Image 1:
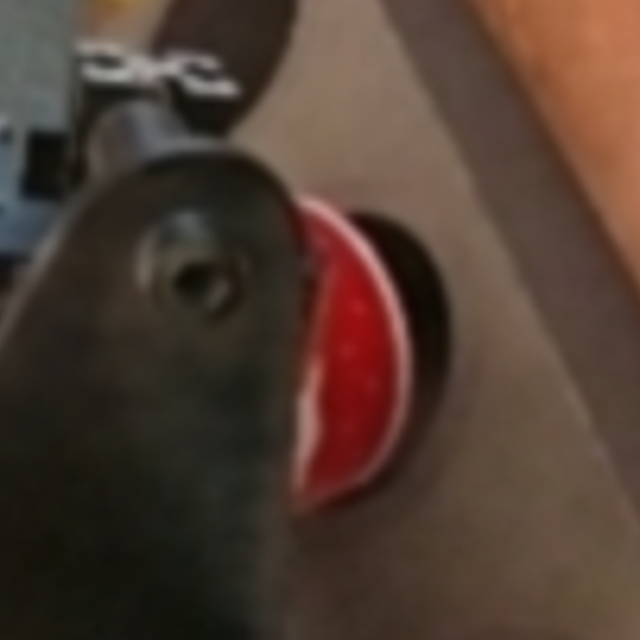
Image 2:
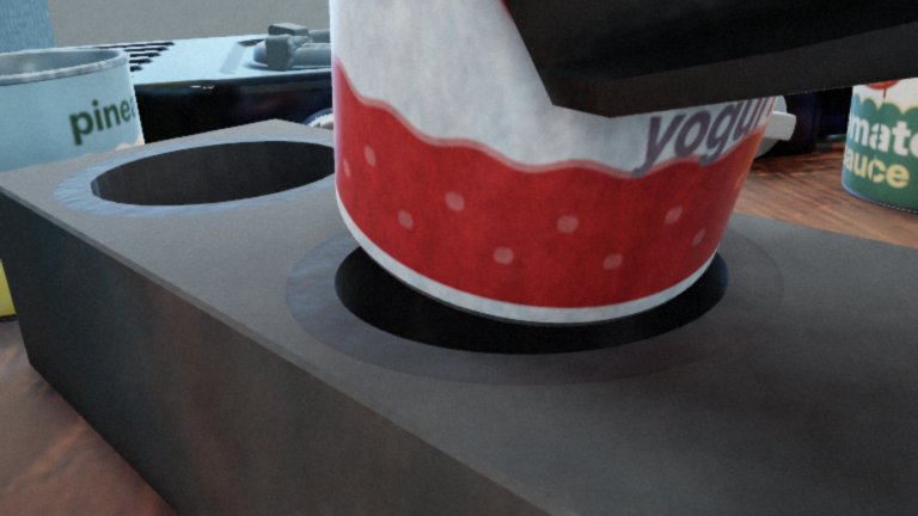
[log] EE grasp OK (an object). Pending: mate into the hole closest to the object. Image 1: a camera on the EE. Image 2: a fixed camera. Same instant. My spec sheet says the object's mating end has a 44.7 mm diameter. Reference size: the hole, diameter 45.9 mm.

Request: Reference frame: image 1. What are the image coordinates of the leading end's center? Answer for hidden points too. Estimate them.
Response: (289, 347)
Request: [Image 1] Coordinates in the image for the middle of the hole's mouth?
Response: (330, 360)
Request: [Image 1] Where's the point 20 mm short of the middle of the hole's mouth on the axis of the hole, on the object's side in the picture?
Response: (226, 334)
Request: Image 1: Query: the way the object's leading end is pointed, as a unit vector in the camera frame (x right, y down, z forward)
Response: [0.65, -0.07, 0.75]
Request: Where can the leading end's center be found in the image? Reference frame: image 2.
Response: (526, 194)
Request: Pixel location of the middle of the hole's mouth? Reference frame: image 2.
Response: (527, 263)
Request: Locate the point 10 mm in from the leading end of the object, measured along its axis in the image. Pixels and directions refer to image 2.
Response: (539, 120)
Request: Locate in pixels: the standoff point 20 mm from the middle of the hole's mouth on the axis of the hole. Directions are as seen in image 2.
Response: (524, 95)
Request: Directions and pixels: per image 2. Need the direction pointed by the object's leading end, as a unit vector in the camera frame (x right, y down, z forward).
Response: [-0.08, 0.75, 0.65]
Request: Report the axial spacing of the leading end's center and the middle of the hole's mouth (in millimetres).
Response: 8.4 mm
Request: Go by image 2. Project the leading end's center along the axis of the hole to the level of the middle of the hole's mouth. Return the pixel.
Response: (527, 261)
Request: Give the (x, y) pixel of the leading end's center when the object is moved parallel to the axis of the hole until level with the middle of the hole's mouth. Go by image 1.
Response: (331, 357)
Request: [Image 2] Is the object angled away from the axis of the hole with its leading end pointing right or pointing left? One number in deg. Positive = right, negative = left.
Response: -9
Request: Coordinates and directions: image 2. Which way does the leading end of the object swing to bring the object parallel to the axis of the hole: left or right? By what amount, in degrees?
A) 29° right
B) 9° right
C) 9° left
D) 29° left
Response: B
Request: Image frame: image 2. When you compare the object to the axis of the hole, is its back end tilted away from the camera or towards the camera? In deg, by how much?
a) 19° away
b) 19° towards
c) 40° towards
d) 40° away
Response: b
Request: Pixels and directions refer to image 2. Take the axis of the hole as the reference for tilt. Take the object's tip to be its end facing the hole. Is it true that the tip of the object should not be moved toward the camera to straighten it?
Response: No
